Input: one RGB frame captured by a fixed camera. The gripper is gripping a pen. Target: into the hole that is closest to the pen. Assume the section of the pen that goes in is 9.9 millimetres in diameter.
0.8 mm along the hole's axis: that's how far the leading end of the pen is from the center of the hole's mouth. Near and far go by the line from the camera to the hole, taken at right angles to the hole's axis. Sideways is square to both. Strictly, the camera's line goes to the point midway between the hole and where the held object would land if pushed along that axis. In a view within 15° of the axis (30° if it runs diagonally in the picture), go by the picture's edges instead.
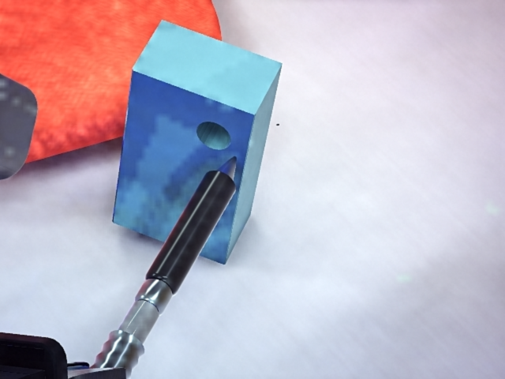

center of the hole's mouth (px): (213, 135)
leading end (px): (235, 157)
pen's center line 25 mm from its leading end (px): (199, 218)
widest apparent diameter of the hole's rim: 37 px
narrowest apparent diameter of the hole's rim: 25 px
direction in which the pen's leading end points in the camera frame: [0.40, -0.70, 0.60]
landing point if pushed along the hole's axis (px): (236, 155)
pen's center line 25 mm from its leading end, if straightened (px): (204, 215)

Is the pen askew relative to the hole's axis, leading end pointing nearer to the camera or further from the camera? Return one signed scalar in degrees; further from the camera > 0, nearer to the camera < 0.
-5

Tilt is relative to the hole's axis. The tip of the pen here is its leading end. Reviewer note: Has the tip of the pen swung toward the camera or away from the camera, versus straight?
The tip has swung 5° toward the camera.

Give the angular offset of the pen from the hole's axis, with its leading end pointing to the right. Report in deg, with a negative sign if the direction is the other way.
2

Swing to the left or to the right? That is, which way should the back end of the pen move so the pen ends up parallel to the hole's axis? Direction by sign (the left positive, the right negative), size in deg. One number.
-2

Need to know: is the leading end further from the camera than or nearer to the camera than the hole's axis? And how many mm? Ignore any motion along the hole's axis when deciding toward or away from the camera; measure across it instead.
3.0 mm further

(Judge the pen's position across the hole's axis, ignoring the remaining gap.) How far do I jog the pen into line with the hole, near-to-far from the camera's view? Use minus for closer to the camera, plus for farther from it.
-3.0 mm
